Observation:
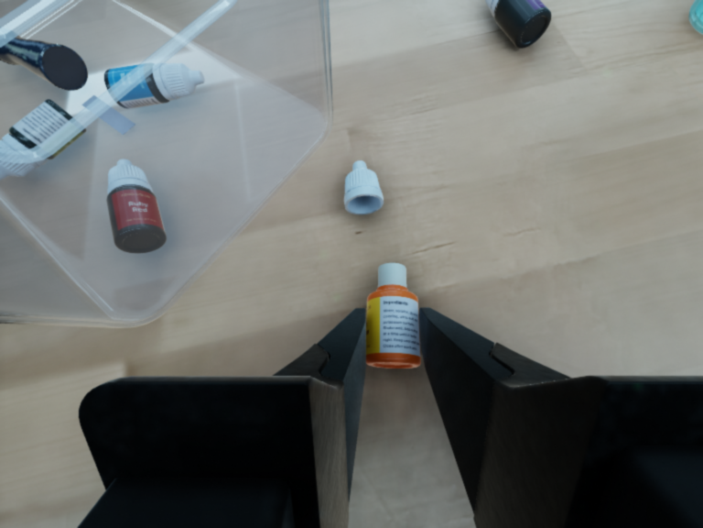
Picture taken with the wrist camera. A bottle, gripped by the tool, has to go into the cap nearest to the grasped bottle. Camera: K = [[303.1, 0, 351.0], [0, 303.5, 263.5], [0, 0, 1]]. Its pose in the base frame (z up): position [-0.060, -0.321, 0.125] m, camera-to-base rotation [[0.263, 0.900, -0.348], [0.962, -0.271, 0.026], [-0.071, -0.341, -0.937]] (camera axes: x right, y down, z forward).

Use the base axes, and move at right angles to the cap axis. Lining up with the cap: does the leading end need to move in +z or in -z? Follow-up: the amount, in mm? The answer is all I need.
2.4 mm -z
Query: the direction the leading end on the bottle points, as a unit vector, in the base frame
[-0.95, 0.30, -0.10]
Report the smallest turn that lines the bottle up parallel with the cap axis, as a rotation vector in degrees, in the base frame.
[1, 5, 8]
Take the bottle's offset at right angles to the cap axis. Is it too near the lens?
Yes
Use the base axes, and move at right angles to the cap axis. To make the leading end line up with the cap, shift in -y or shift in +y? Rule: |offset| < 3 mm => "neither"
-y
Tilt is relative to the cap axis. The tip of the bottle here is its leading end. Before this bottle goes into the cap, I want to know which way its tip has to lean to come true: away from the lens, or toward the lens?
Toward the lens
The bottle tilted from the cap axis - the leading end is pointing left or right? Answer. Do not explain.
right
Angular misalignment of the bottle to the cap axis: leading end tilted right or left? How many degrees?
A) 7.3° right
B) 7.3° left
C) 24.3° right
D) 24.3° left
A
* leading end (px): [391, 268]
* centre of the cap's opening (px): [364, 205]
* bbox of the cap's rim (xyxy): [347, 195, 380, 213]
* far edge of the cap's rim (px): [365, 213]
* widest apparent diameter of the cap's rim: 33 px
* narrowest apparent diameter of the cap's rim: 17 px
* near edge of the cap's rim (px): [362, 195]
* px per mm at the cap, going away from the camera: 1.2
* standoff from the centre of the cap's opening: 31.1 mm
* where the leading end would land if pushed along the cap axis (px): [381, 199]
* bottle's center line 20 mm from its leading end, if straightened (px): [399, 320]
